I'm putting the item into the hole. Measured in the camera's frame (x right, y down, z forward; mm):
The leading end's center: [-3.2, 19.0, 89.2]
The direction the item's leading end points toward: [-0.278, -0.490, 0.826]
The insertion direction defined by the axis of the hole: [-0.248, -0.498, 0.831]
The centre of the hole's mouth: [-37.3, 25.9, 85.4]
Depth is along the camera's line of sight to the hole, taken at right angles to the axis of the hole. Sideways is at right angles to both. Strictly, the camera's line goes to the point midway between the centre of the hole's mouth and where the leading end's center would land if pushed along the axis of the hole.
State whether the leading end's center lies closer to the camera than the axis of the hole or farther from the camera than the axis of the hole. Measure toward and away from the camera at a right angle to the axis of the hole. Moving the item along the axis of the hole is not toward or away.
Closer

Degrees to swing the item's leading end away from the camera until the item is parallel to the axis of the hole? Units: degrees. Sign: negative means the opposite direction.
0

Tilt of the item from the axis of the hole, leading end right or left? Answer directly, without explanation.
Left

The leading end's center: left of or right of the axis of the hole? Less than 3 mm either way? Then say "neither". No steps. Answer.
Right
